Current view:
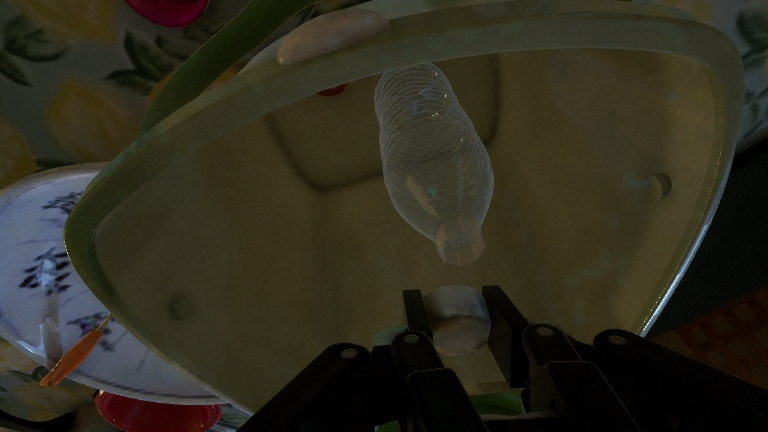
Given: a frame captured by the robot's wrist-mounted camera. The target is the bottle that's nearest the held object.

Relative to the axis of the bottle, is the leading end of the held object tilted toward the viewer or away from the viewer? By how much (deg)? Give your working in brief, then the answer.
If it were straight, the held object would be seen about 51° from end-on
It's seen about 53° from end-on
Its tail end leans 53 - 51 = 2° away from the viewer, so its leading end points toward the viewer
Answer: 2 degrees toward

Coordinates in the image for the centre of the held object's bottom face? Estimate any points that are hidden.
(450, 306)

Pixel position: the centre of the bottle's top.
(461, 249)

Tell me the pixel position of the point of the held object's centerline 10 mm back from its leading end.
(454, 327)

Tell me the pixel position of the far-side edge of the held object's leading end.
(457, 326)

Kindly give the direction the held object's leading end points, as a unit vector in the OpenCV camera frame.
[-0.04, -0.63, 0.78]

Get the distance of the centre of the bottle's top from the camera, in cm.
19.9 cm

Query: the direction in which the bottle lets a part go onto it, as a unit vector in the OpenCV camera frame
[-0.07, -0.61, 0.79]

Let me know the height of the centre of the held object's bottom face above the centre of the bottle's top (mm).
34.0

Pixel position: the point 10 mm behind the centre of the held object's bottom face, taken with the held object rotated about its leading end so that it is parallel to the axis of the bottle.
(455, 327)

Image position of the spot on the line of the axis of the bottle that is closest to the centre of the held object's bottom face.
(479, 304)

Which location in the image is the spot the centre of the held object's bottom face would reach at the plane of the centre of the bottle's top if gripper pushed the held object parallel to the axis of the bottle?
(436, 250)
